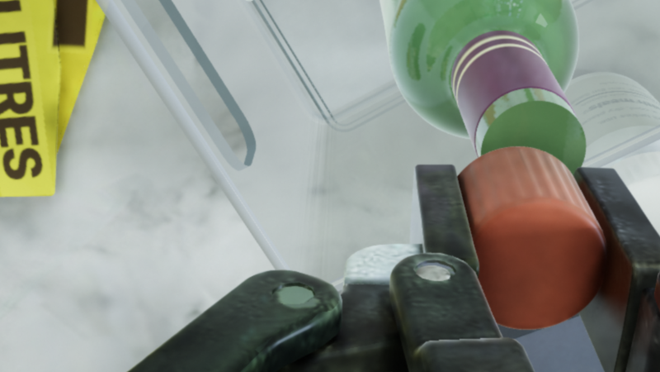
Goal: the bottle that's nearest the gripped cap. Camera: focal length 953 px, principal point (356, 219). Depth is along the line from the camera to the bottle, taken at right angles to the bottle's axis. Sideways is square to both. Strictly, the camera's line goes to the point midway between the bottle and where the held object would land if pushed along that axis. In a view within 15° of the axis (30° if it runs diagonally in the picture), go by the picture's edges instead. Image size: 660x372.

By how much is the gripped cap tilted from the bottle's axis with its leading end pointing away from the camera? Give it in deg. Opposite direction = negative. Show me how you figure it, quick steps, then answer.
If it were straight, the gripped cap would be seen about 27° from end-on
It's seen about 27° from end-on
Its tail end leans 27 - 27 = 0°
Answer: 0
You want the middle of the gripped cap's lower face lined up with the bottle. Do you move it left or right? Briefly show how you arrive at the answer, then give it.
Leading end at (512, 208), bottle at (533, 151)
Gap along the axis ≈ 20.4 mm
Pushed straight on, it lands at (495, 164)
Its miss has a component of 39.8 px left
Scale that way ≈ 5.21 px/mm
Offset = 39.8 / 5.21 = 7.6 mm
Answer: right
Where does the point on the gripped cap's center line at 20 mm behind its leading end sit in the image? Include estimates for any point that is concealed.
(532, 263)
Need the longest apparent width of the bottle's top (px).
108 px
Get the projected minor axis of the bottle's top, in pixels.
96 px
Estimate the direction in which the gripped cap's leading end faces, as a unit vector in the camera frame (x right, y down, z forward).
[-0.01, -0.44, 0.90]
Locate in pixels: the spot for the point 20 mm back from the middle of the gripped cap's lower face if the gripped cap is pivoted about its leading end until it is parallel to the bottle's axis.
(532, 263)
